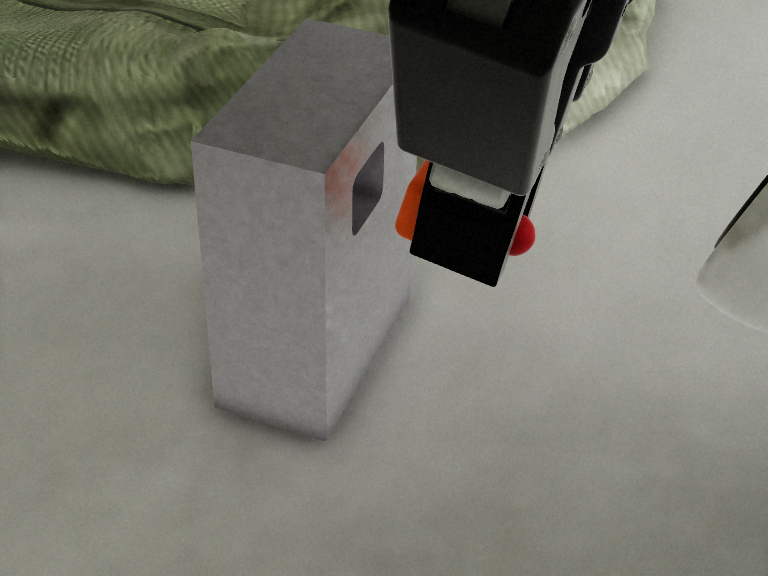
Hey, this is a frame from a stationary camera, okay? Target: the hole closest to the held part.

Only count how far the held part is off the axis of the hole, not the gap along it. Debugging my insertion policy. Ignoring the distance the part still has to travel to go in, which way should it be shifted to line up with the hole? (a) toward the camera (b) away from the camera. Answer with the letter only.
b

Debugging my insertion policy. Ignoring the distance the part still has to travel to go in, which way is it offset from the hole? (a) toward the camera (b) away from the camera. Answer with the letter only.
a

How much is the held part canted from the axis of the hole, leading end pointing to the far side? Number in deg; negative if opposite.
-8.5

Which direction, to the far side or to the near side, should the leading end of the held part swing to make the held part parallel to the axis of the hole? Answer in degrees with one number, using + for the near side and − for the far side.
-8.5

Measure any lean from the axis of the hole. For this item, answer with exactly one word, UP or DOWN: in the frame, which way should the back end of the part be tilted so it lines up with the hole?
UP

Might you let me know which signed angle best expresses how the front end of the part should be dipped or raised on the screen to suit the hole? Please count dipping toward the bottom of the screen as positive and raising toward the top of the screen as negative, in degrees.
+10.5°
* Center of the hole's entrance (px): x=368, y=188
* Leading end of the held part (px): x=411, y=188
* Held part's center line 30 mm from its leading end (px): x=530, y=242
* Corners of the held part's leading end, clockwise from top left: x=433, y=143, x=415, y=193, x=389, y=233, x=406, y=183
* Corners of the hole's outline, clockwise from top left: x=384, y=136, x=382, y=195, x=351, y=241, x=352, y=180
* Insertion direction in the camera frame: [-0.93, -0.25, 0.27]
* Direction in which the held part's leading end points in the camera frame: [-0.90, -0.42, 0.10]
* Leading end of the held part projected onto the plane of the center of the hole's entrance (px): x=368, y=177
